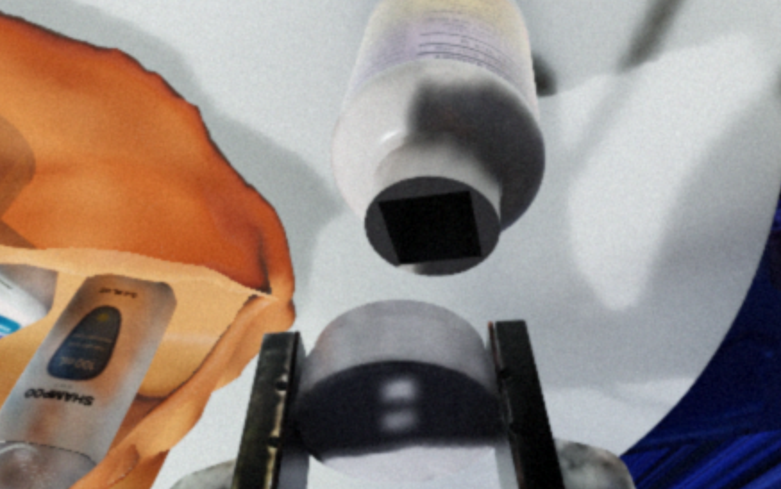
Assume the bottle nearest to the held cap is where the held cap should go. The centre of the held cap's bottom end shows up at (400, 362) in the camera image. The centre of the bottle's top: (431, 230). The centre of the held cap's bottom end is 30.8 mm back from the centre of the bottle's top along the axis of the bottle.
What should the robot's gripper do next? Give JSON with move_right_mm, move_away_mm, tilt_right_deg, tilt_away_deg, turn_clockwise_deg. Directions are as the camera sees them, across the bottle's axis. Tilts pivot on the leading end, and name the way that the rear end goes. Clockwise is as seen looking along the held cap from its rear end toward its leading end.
{"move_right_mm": 4.2, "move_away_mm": -9.9, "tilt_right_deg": -4, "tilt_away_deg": 8, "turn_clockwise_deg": 0}

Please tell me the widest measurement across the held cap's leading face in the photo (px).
173 px

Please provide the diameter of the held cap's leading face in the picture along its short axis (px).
115 px

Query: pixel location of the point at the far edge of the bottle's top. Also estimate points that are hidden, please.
(426, 276)

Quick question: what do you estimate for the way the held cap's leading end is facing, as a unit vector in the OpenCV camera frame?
[-0.02, -0.64, 0.77]

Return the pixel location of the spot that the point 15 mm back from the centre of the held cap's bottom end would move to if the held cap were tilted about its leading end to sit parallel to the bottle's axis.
(393, 428)

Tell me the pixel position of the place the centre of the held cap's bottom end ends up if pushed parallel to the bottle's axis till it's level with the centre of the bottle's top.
(411, 258)
